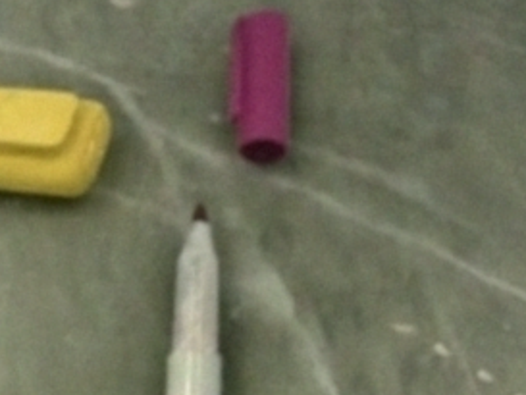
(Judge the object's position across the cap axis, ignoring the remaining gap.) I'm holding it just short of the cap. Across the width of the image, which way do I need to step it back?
To the right.
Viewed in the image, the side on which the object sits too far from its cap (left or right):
Left
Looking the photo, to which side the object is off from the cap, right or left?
Left
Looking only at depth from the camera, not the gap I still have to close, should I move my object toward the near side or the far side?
Toward the far side.
